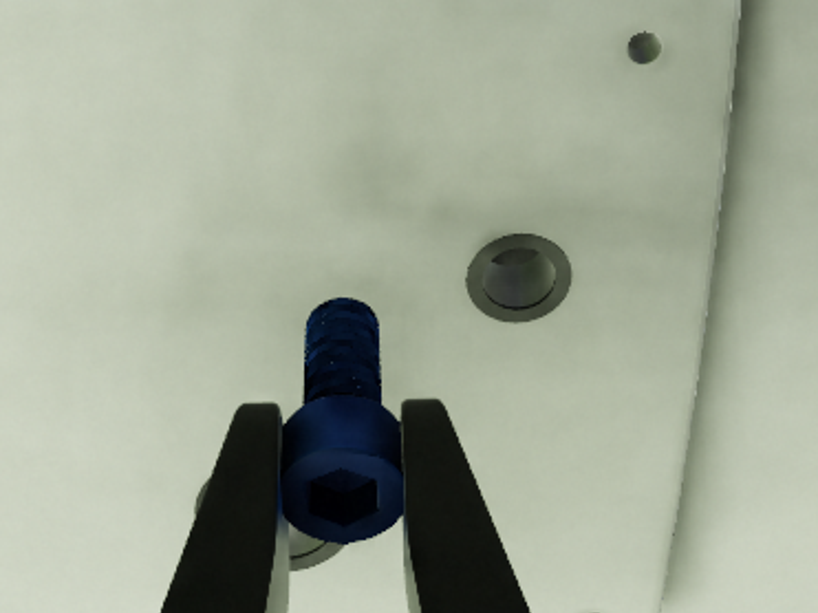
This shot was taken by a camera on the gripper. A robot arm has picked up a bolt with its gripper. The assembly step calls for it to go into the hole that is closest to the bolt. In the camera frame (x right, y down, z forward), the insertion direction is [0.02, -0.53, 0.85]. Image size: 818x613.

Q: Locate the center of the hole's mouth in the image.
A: (519, 279)
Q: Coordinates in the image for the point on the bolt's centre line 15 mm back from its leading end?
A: (342, 409)
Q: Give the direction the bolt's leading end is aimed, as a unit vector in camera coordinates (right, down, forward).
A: [0.01, -0.53, 0.85]
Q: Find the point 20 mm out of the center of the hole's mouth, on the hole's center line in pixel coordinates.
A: (537, 382)
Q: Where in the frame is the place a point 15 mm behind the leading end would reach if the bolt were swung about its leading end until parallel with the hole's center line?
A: (340, 408)
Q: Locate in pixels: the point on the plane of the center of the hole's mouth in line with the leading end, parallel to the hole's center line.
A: (343, 273)
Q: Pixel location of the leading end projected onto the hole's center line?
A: (528, 330)
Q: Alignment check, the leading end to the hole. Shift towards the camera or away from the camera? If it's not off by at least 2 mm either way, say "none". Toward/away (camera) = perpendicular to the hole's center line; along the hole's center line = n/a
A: Away
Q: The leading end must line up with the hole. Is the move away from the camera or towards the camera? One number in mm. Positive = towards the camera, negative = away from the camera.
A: -2.8
